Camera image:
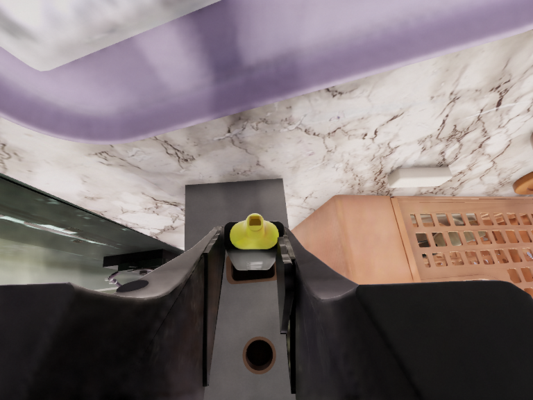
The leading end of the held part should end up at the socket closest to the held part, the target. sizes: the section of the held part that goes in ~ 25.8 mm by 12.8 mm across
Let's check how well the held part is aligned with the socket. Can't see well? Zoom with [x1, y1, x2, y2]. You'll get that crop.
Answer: [210, 200, 310, 300]
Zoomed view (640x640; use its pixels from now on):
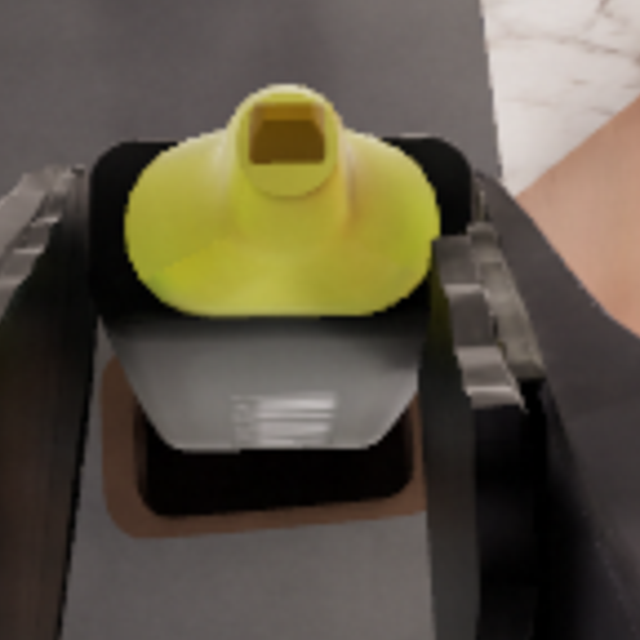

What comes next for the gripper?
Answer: Twist the held part 3.8° counterclockwise, as seen from its tail end. Move the held part 3.4 mm down in the image. Then push it straight in.

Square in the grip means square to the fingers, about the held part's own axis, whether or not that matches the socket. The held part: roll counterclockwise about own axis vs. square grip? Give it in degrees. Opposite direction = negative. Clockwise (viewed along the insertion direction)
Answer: +1.4
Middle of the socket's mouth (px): (273, 428)
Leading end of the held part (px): (273, 394)
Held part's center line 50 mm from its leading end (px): (278, 296)
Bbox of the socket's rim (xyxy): [130, 337, 419, 522]
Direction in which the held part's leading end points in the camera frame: [-0.05, 0.37, 0.93]

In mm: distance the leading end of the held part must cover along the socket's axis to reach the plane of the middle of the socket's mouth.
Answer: Hard to tell from nearly end-on: roughly 0 to 7 mm. A look from the side would help.
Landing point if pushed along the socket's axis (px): (273, 396)
